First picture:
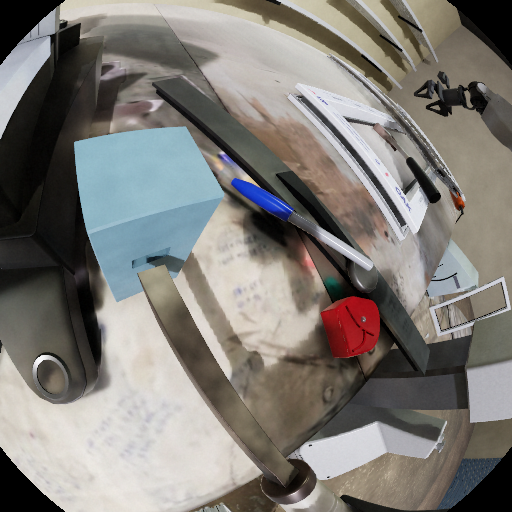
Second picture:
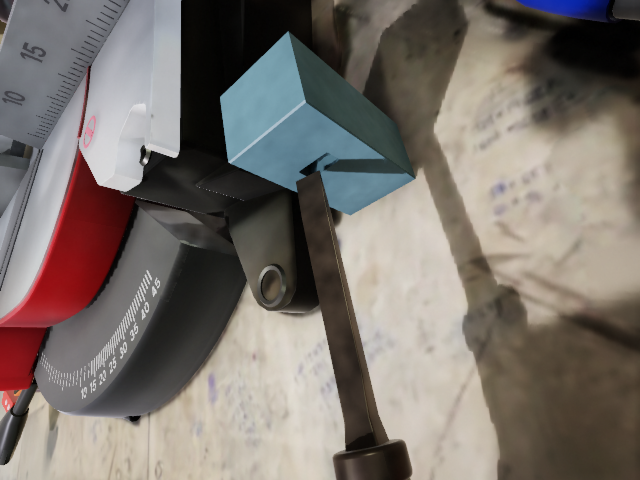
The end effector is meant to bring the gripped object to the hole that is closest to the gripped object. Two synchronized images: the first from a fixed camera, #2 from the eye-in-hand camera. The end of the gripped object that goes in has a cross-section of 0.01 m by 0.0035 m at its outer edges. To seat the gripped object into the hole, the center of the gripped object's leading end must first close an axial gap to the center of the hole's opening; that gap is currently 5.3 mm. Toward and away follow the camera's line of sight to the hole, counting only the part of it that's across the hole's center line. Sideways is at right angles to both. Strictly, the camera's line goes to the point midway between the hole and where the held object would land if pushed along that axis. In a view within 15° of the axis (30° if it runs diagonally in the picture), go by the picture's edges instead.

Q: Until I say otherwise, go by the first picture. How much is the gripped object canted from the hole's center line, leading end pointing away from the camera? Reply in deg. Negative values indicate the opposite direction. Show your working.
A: Leading end at [151, 268]
50 mm back along its center line: [228, 408]
If it were straight, that would be at [230, 408]
The difference has a component of 0.3 px away from the camera
At about 1.23 px/mm, that's 0.3 / 1.23 = 0.2 mm
Its rear end leans asin(0.2 / 50) = 0° that way
=> 0

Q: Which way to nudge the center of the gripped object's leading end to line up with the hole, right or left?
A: Right

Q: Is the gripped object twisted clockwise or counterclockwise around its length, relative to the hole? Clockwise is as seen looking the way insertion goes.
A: Clockwise

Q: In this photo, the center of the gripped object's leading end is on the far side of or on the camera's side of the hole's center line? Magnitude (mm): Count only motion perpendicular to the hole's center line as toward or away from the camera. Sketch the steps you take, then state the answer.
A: The first picture: leading end at [151, 268], hole at [151, 257]
The second picture: leading end at [307, 176], hole at [319, 166]
Let g be the gap along the axis, d the offset away from the first picture's camera, and s the offset to the right in the first picture
s ≈ -1.3 mm
In the first picture it looks 3.1 mm out along the axis: 0.94 g + 0.33 d = 3.1
In the second picture it looks -4.9 mm across the axis (right is positive): 0.69 d + 0.72 s = -4.9
Solving: g = 5.3 mm, d = -5.7 mm
=> 5.7 mm to the camera's side
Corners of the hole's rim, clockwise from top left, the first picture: [131, 260], [171, 246], [167, 255], [132, 269]
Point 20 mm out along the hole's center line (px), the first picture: [175, 311]
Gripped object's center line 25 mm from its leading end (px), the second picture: [321, 237]
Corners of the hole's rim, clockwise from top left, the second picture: [298, 172], [327, 152], [340, 159], [311, 178]
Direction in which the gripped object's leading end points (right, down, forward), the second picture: [-0.20, -0.89, 0.40]
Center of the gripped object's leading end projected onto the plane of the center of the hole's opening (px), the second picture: [304, 164]
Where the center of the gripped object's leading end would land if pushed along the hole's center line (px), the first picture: [145, 254]

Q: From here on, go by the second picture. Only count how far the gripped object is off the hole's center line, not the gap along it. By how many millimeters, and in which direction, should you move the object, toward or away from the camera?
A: 3.1 mm away from the camera
